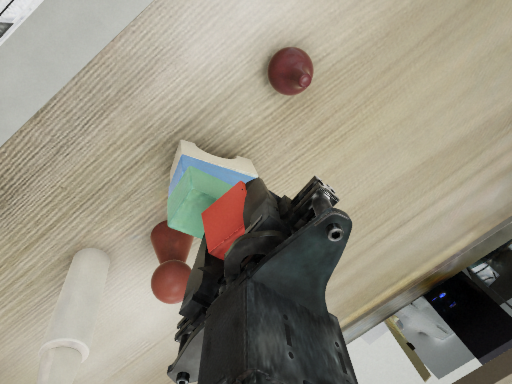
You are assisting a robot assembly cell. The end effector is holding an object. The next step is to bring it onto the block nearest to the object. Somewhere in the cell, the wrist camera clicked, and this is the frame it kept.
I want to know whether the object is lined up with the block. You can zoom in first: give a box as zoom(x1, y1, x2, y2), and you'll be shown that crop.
zoom(100, 80, 340, 320)
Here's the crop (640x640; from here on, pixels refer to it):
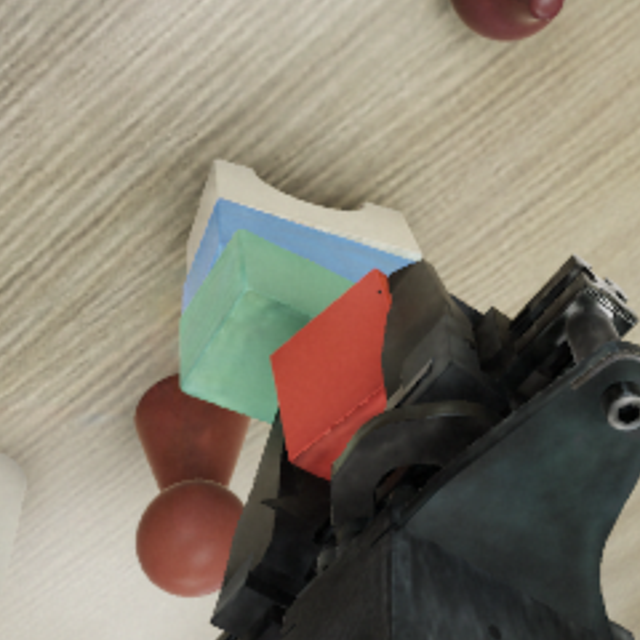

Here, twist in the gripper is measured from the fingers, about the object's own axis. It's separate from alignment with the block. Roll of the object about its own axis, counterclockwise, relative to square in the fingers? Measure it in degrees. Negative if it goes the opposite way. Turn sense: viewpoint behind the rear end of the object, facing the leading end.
-9
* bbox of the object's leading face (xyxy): [268, 261, 464, 415]
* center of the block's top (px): [327, 389]

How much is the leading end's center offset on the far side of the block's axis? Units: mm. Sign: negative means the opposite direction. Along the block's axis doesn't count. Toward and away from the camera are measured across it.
-12.5
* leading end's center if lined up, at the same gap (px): [331, 403]

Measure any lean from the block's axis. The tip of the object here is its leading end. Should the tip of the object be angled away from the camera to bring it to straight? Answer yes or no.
yes

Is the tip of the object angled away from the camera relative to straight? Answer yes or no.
no
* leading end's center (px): [368, 343]

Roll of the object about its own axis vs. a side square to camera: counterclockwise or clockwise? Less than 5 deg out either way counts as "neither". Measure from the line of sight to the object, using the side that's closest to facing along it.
counterclockwise
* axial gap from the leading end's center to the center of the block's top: 5.2 mm
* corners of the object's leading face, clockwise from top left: [268, 356], [370, 261], [464, 332], [367, 415]

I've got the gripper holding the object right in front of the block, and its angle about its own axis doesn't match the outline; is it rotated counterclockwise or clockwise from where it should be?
It's rotated 11° clockwise from where it should be.
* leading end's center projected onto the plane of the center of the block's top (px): [364, 330]
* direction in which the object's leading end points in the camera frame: [-0.25, -0.59, 0.76]
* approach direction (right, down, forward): [-0.22, -0.50, 0.84]
